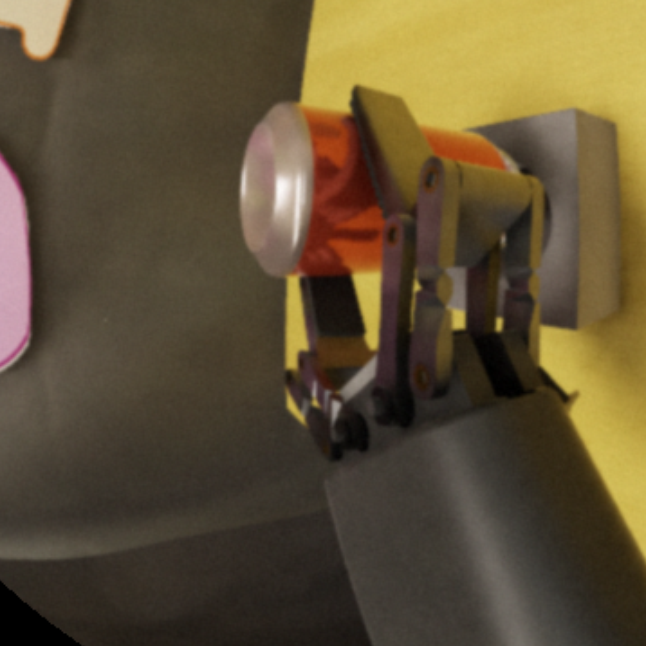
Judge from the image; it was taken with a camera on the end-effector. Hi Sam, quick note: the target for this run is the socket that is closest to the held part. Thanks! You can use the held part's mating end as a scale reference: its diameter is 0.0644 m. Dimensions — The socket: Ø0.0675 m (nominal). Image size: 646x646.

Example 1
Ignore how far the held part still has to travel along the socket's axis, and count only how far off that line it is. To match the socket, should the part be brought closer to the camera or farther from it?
Farther
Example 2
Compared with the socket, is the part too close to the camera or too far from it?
Too close
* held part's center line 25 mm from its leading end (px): (446, 198)
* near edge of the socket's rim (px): (551, 221)
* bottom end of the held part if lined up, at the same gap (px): (469, 221)
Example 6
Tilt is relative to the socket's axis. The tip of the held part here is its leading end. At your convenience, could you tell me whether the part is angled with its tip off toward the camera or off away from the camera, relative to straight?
Toward
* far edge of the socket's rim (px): (457, 219)
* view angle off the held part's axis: 44 degrees
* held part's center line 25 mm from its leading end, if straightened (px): (449, 197)
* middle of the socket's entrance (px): (500, 220)
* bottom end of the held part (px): (484, 199)
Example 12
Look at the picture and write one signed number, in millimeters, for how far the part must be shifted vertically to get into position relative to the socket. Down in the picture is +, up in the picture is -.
+11.4 mm
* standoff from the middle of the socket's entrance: 25.7 mm
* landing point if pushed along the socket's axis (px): (514, 200)
